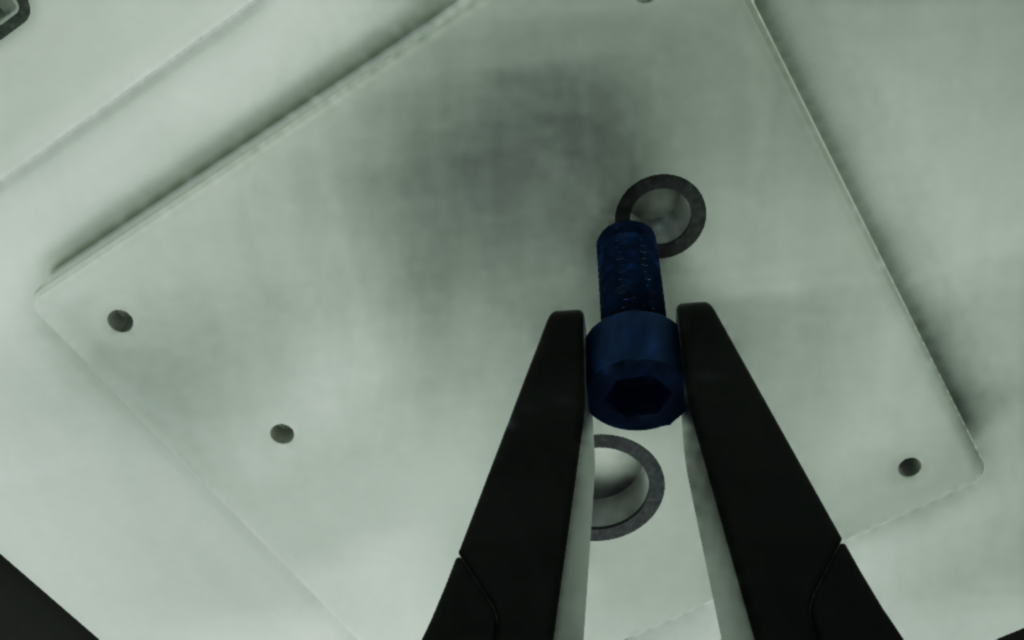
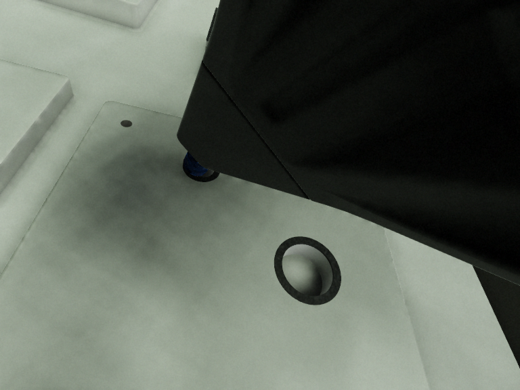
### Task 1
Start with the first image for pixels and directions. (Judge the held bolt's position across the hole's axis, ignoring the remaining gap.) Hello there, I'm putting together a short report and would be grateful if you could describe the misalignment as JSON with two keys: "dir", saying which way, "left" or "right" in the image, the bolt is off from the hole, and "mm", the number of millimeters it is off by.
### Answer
{"dir": "left", "mm": 6}
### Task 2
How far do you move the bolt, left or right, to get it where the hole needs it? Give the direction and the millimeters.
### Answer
6 mm right
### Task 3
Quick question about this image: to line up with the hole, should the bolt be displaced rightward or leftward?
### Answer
It should be displaced rightward.
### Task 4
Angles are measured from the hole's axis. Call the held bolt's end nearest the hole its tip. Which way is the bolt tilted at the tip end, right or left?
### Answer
Right
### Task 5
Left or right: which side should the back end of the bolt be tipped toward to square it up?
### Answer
Right
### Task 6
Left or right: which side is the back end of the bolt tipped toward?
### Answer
Left
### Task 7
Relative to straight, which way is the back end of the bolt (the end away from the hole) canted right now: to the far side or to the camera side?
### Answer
Far side
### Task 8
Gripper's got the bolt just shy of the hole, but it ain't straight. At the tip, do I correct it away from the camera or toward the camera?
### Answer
Away
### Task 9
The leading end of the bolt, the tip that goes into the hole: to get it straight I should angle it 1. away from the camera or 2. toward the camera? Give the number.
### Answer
1
